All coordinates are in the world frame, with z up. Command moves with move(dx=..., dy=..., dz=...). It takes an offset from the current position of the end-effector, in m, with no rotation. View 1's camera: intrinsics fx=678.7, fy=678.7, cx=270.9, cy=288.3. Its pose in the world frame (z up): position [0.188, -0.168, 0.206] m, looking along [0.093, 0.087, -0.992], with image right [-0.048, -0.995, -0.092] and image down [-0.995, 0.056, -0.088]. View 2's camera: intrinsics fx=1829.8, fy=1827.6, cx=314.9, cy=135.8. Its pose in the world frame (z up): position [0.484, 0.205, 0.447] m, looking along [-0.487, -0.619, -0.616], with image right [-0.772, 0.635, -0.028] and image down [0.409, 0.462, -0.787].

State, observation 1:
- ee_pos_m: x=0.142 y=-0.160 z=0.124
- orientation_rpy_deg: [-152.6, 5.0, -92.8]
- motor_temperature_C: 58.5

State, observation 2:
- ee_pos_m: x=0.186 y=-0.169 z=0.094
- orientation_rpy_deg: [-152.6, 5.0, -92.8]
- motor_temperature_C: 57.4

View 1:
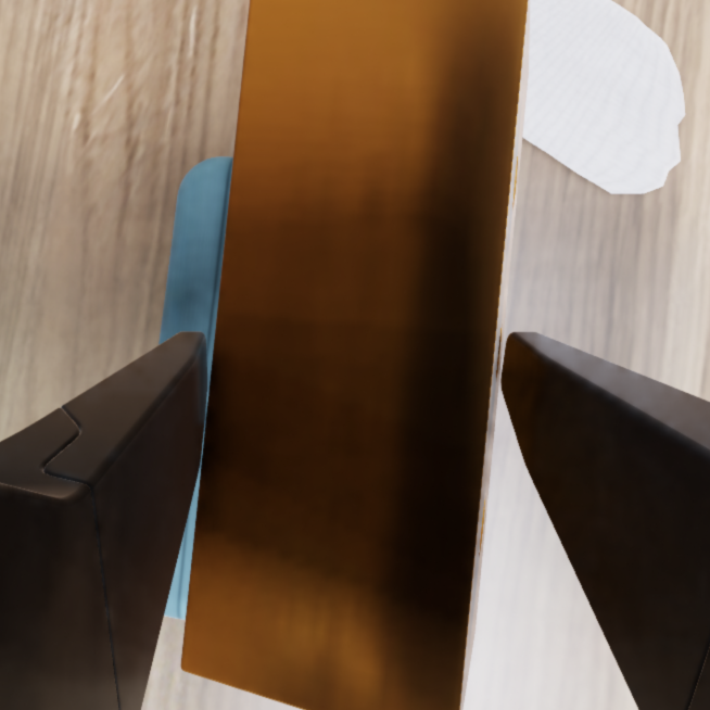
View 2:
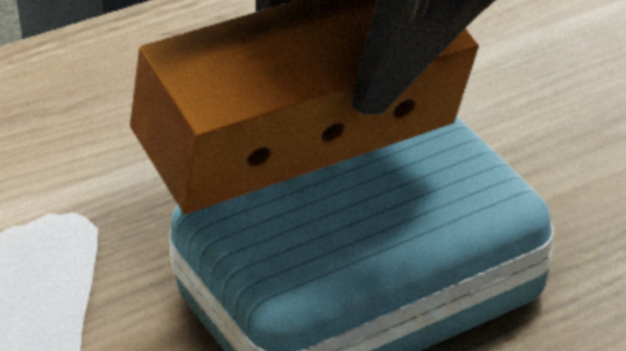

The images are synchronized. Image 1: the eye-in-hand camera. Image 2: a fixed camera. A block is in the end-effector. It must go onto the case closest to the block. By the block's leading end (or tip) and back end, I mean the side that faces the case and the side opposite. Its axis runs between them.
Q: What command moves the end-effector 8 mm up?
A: move(dx=0.000, dy=0.000, dz=0.008)

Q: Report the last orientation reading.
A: [-152.6, 5.0, -92.8]

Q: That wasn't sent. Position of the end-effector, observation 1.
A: x=0.142 y=-0.160 z=0.124

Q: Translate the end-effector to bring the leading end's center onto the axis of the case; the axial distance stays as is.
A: move(dx=-0.012, dy=0.019, dz=0.000)
